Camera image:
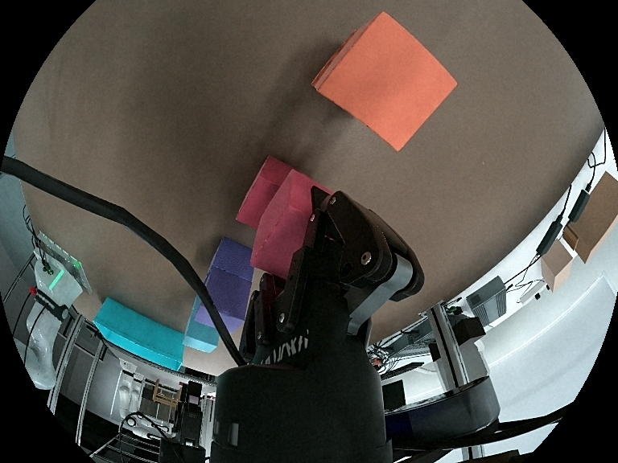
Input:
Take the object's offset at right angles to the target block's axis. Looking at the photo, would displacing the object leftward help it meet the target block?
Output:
Yes
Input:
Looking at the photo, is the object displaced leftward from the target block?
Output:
No
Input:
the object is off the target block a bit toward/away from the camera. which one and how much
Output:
toward, 18.0 mm
